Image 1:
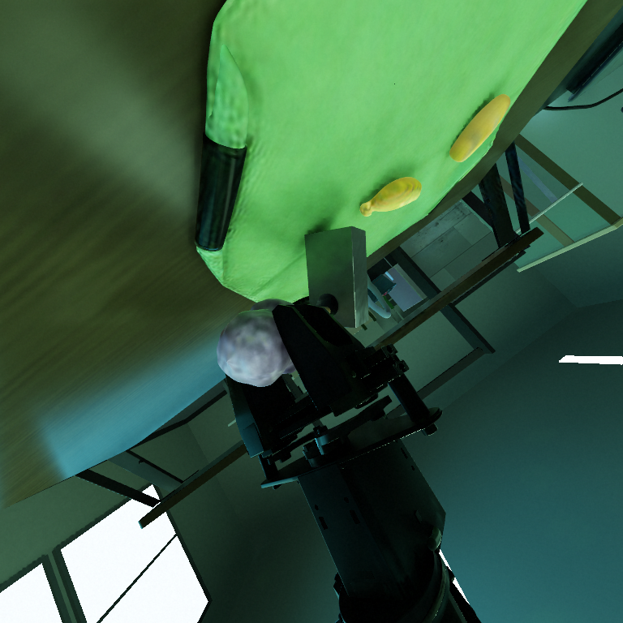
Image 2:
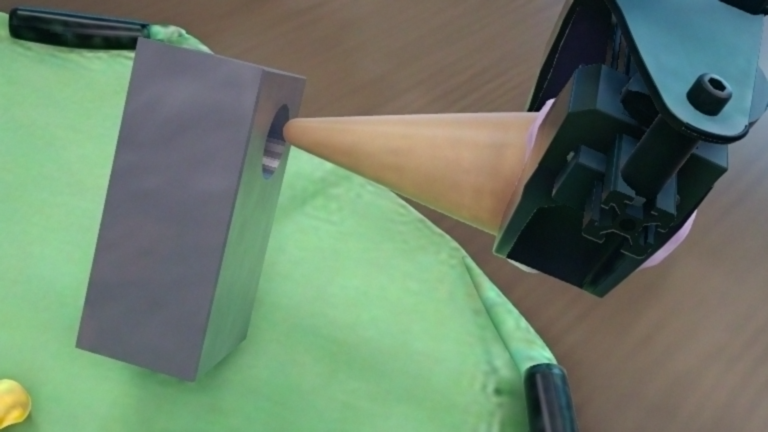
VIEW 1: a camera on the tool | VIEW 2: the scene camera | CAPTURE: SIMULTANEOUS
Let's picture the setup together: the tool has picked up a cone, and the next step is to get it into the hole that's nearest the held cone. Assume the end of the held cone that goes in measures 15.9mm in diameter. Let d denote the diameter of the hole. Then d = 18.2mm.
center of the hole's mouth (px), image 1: (327, 305)
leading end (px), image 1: (328, 310)
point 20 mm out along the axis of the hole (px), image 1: (313, 309)
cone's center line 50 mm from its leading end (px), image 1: (288, 329)
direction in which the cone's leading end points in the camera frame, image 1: [0.51, -0.23, 0.83]
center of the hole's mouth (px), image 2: (276, 142)
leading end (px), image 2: (283, 129)
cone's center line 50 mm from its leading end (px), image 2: (497, 173)
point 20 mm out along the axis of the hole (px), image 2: (358, 163)
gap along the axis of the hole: 1.4 mm
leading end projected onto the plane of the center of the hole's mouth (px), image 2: (277, 128)
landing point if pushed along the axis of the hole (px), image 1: (328, 309)
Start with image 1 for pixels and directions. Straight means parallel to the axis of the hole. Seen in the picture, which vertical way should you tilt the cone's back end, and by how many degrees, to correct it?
Up, 3°
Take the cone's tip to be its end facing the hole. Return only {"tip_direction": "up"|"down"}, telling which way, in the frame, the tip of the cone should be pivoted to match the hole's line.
{"tip_direction": "down"}
